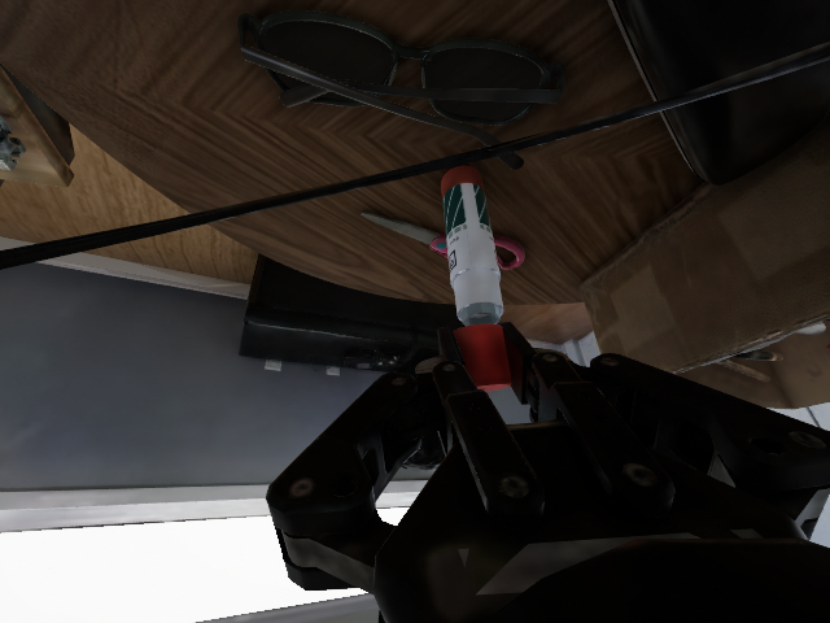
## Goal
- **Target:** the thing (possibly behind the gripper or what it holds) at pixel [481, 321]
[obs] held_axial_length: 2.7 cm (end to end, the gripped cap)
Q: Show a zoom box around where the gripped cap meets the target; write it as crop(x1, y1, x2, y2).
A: crop(400, 290, 530, 420)
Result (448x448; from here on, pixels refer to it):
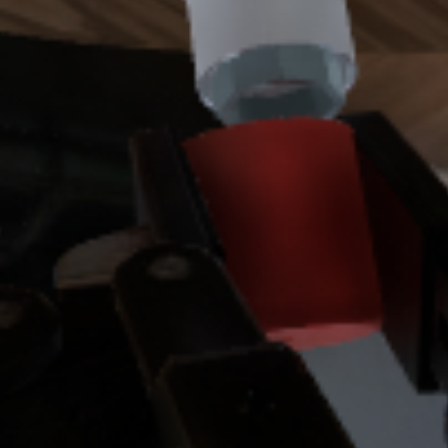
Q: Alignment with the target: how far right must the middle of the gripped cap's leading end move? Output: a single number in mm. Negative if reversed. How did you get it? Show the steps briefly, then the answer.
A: Leading end at (259, 148), target at (280, 109)
Gap along the axis ≈ 8.5 mm
Pushed straight on, it lands at (252, 94)
Its miss has a component of 25.9 px left
Scale that way ≈ 7.02 px/mm
Offset = 25.9 / 7.02 = 3.7 mm
So: +3.7
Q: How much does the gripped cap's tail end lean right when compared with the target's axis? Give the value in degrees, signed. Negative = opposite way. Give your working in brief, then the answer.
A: Leading end at (259, 148)
20 mm back along its center line: (282, 290)
If it were straight, that would be at (277, 285)
The difference has a component of 3.5 px right
At about 7.67 px/mm, that's 3.5 / 7.67 = 0.5 mm
Its tail end leans asin(0.5 / 20) = 1° that way, so its leading end points left
So: +1
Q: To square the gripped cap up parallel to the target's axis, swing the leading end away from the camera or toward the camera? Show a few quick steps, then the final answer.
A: If it were straight, the gripped cap would be seen about 65° from end-on
It's seen about 74° from end-on
Its tail end leans 74 - 65 = 9° away from the camera, so its leading end points toward the camera
So: away
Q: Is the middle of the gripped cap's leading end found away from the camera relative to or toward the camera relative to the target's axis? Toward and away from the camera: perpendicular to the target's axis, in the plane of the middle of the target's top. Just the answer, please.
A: toward
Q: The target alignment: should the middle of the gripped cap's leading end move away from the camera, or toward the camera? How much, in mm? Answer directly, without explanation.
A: 5.8 mm away
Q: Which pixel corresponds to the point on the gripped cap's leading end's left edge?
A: (165, 161)
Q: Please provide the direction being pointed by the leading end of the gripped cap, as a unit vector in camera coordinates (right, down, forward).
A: [-0.09, -0.93, 0.35]
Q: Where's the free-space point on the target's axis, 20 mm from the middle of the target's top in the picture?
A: (299, 237)
